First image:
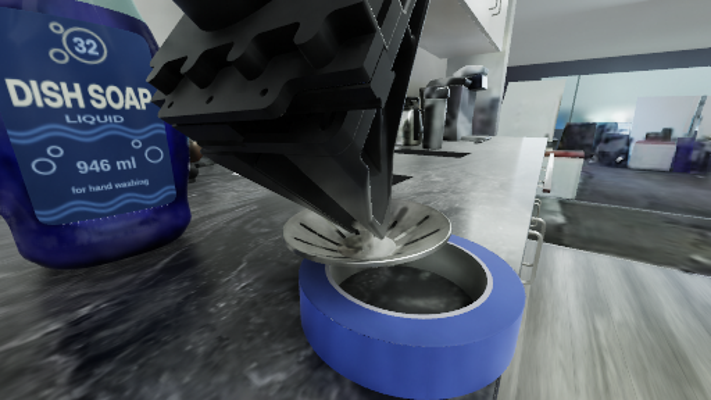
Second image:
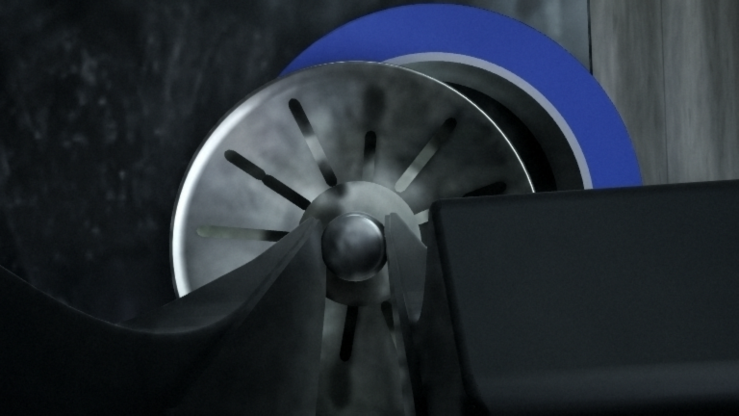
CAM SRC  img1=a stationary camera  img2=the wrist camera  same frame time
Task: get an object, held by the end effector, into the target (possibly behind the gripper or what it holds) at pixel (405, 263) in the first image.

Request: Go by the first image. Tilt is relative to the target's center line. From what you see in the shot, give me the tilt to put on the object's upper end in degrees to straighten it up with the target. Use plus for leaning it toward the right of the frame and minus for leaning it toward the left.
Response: 3°

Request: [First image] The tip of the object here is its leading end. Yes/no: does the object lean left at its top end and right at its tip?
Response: yes

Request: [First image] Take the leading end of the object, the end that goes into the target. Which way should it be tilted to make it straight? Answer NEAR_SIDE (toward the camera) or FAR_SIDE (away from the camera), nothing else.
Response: NEAR_SIDE

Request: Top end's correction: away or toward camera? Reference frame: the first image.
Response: away

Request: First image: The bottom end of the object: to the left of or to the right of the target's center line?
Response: Left

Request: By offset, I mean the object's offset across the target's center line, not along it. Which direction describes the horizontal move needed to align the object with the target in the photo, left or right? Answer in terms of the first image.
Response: Right

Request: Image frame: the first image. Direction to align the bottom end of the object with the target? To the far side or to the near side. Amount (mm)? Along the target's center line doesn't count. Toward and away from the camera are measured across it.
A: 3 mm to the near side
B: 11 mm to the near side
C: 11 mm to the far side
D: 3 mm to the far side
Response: A

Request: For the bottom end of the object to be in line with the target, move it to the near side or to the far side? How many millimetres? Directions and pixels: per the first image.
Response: Near side, 3 mm
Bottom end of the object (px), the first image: [366, 249]
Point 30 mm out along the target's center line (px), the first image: [408, 207]
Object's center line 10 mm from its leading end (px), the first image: [366, 232]
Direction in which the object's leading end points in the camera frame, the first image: [0.05, 0.95, 0.30]
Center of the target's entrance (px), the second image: [434, 213]
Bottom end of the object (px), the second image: [358, 242]
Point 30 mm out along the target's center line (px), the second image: [447, 214]
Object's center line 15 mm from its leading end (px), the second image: [354, 249]
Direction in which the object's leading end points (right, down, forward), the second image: [0.03, -0.05, 1.00]
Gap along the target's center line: 5 mm
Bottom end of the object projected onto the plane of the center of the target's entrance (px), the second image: [358, 241]
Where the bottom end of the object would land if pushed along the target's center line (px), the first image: [366, 258]

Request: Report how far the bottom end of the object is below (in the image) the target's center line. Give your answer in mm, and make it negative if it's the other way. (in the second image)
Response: 7

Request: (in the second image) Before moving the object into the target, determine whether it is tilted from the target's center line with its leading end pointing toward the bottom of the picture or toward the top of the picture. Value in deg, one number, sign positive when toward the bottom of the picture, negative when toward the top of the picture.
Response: -3

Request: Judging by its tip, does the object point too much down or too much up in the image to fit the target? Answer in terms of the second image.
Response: up
